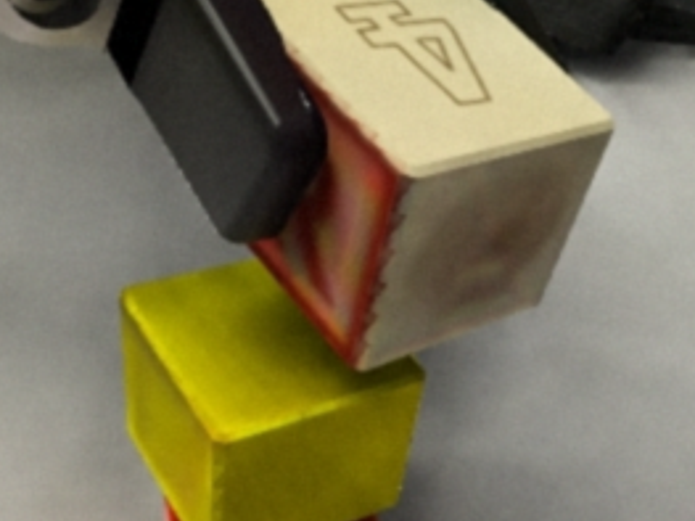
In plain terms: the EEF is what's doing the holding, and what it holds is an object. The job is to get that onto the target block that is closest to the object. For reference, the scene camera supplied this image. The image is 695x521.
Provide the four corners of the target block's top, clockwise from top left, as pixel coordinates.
(113, 283), (323, 239), (434, 375), (216, 442)

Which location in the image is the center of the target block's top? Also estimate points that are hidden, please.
(275, 329)

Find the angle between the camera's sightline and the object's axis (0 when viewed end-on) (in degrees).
49.3°

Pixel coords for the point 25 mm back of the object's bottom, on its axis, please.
(429, 88)

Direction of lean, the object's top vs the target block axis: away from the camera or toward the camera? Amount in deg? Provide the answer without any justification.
Toward, 3.9°

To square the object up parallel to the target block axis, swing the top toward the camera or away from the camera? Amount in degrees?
Away, 3.9°

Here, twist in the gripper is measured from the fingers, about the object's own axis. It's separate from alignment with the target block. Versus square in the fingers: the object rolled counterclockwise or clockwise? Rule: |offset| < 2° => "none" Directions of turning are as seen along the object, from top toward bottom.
none

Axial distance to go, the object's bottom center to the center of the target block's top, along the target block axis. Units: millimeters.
14 mm

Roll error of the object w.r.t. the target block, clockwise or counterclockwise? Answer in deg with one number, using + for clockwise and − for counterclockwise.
-6.4

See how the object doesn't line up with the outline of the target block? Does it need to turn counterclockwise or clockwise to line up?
clockwise

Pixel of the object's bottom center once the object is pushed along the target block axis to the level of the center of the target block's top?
(370, 344)

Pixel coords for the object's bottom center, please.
(383, 260)

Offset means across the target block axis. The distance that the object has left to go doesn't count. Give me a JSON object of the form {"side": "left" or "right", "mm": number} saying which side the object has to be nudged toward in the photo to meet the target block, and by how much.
{"side": "left", "mm": 12}

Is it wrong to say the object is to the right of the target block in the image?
No

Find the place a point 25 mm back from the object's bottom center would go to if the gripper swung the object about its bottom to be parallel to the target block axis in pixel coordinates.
(413, 76)
